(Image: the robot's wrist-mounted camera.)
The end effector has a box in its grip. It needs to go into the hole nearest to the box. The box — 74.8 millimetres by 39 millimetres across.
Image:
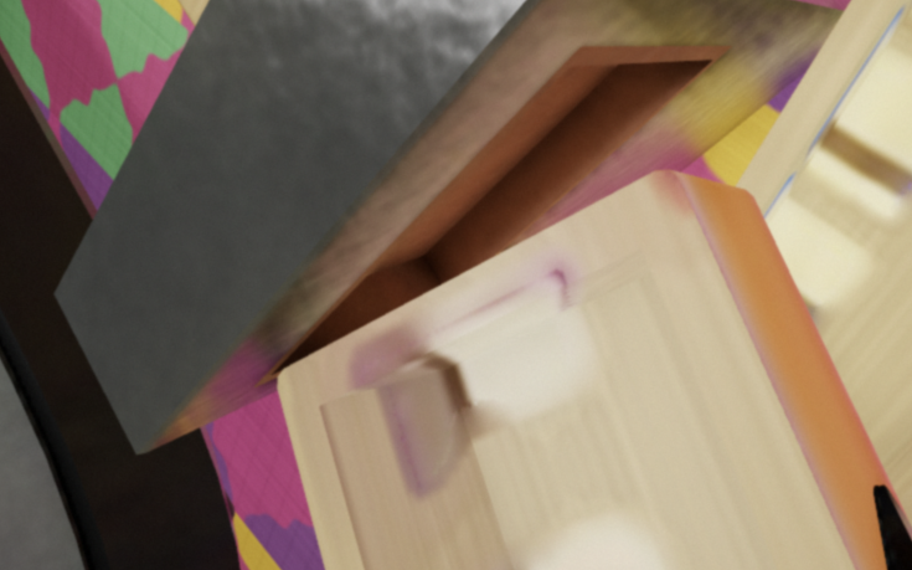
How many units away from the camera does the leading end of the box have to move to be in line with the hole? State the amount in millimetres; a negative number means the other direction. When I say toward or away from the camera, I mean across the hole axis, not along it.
-3

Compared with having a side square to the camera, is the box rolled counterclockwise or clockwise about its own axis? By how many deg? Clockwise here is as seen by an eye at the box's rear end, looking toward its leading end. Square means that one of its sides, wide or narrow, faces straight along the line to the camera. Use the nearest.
31° counterclockwise

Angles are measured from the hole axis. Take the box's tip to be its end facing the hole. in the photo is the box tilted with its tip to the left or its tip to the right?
right

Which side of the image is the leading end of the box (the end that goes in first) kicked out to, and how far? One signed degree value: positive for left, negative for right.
-13°

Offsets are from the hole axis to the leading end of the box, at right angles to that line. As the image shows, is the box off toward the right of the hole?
No

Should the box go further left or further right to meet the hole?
right

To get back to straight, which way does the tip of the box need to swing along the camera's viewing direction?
Toward the camera

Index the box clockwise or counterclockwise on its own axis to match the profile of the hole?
Counterclockwise

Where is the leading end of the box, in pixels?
(518, 275)

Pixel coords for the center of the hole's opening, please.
(489, 219)

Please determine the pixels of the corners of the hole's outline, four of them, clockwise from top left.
(570, 66), (713, 59), (448, 296), (270, 375)

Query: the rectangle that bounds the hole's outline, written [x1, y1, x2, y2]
[270, 59, 713, 375]

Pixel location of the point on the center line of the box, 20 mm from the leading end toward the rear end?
(561, 392)

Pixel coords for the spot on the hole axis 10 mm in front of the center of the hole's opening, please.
(522, 270)

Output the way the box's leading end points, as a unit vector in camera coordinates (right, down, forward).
[-0.37, -0.89, 0.25]

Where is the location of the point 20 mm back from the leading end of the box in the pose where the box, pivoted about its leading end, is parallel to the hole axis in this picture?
(586, 378)

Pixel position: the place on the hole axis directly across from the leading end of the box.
(522, 270)

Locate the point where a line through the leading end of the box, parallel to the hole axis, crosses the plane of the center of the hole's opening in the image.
(486, 226)
